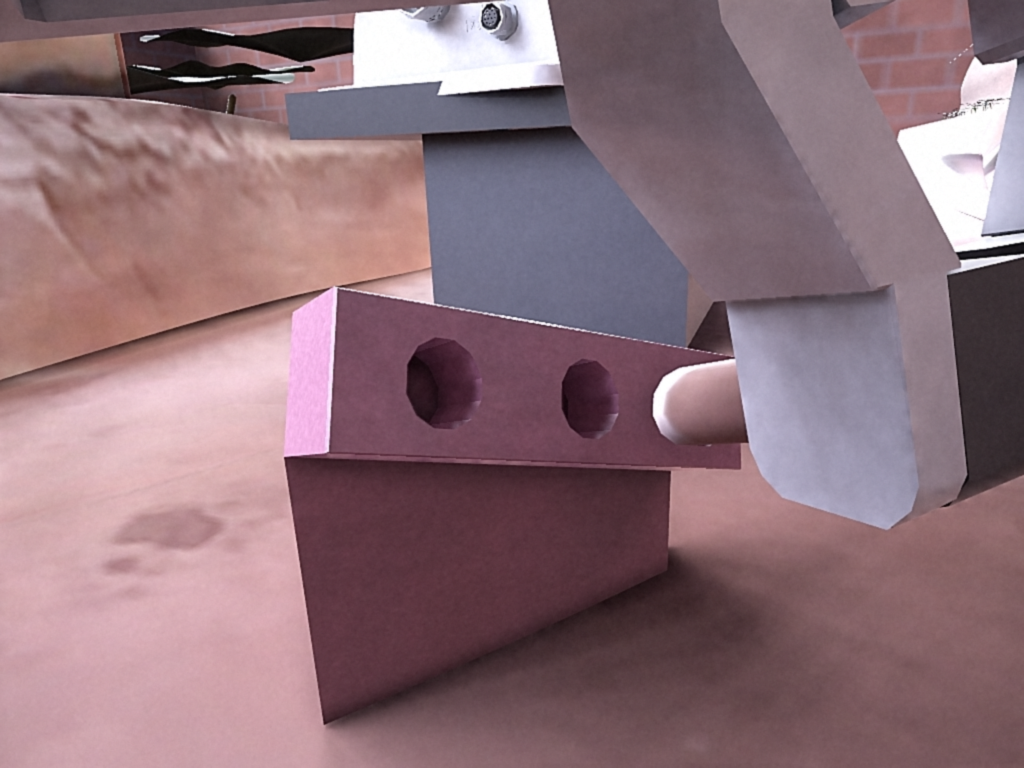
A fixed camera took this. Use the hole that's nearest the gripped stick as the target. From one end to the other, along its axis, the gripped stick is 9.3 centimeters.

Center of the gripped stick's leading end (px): (686, 406)
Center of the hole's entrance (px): (590, 398)
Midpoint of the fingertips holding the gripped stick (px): (997, 463)
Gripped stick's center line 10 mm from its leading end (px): (724, 406)
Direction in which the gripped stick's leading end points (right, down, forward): [-0.30, 0.03, 0.95]
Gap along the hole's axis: 2.17 cm
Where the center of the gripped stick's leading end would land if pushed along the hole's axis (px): (594, 416)
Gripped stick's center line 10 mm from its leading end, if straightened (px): (739, 400)

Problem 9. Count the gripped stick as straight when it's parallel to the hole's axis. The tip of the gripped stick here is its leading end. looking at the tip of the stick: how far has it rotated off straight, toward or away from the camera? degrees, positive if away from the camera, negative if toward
+17.1°

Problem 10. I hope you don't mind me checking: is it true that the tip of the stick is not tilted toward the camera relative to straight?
Yes

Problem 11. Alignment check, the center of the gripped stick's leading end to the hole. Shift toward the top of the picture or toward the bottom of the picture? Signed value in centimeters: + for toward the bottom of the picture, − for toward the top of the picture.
-0.33

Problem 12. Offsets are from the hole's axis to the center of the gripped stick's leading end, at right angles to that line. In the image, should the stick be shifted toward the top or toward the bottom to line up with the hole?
Toward the top

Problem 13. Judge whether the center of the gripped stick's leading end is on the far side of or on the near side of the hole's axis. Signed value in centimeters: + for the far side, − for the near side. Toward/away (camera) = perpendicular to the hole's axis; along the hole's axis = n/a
0.04
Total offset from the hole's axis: 0.33 cm
